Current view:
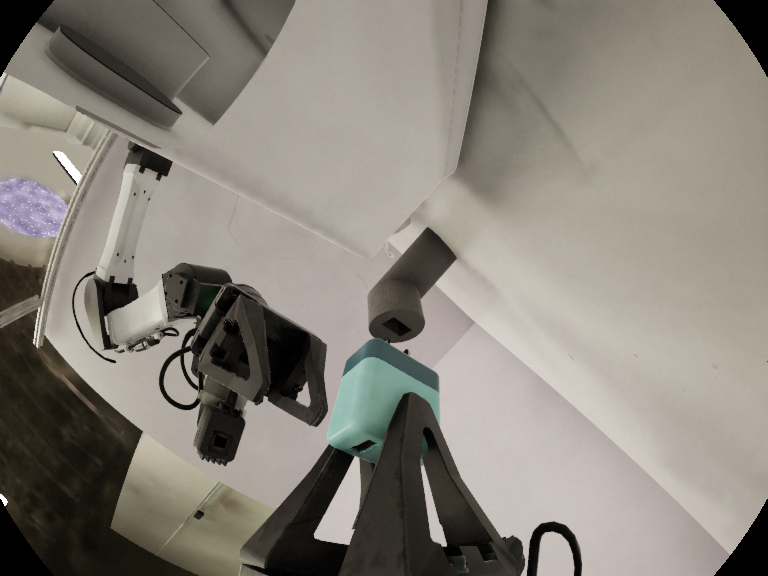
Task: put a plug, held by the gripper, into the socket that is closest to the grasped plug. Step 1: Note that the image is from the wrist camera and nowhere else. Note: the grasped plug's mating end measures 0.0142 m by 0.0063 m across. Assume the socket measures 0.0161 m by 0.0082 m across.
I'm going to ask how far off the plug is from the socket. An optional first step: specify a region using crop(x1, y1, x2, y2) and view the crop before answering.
crop(320, 280, 480, 440)
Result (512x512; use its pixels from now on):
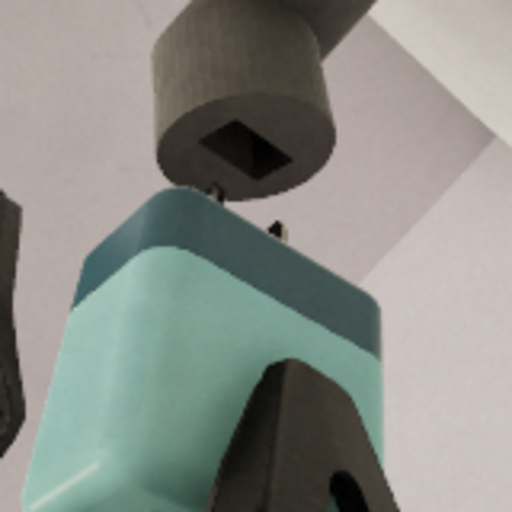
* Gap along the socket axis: 9.7 mm
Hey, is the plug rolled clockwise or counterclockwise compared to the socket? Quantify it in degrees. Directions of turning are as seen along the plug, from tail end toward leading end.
Counterclockwise, 13.6°
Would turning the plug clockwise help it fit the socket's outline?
Yes.
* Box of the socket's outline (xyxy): [196, 118, 294, 181]
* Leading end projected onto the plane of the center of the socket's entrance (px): (237, 160)
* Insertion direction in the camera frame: [-0.08, -0.71, 0.70]
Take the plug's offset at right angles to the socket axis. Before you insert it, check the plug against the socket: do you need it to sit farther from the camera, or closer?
Closer
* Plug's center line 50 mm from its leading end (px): (211, 480)
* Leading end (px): (243, 208)
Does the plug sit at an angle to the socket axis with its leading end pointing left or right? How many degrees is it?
Right, 9.3°
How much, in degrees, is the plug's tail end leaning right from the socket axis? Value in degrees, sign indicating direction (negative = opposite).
-9.3
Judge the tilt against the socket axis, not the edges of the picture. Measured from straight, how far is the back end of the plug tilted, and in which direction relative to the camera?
13.2°, toward the camera
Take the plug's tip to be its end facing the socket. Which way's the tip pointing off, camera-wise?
Away from the camera.
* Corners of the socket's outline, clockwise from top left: (196, 141), (236, 118), (294, 160), (256, 181)
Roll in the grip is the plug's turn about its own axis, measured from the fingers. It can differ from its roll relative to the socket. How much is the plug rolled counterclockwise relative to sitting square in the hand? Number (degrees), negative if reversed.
+13.1
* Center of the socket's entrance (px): (246, 151)
